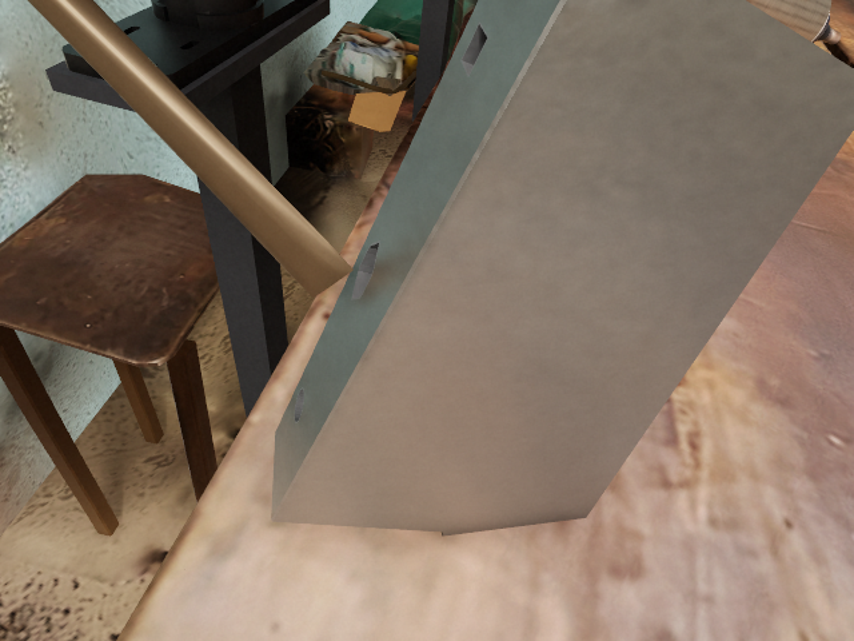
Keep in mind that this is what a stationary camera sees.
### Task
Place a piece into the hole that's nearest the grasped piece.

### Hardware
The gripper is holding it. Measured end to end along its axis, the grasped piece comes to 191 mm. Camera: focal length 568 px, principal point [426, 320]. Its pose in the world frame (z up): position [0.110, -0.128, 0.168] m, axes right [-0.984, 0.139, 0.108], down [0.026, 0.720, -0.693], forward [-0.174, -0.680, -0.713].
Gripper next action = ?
Tilt the piece's back end 32.5° toward the bottom of the picture, pivoting on its leading end. Move the piece 4.3 mm toward the top of the picture and 9.0 mm toward the viewer. Then guide it straight in.
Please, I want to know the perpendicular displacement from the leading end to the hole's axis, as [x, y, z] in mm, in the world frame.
[-3.0, 4.2, 8.6]
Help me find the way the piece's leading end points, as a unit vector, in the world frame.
[-0.66, 0.34, -0.67]
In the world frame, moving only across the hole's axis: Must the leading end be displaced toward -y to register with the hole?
no
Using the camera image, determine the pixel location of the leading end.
[333, 284]
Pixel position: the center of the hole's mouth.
[365, 271]
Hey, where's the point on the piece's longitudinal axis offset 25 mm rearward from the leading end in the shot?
[249, 196]
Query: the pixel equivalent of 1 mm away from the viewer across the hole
1.4
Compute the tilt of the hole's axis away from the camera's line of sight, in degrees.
73.7
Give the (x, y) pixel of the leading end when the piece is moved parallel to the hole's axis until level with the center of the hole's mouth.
[349, 288]
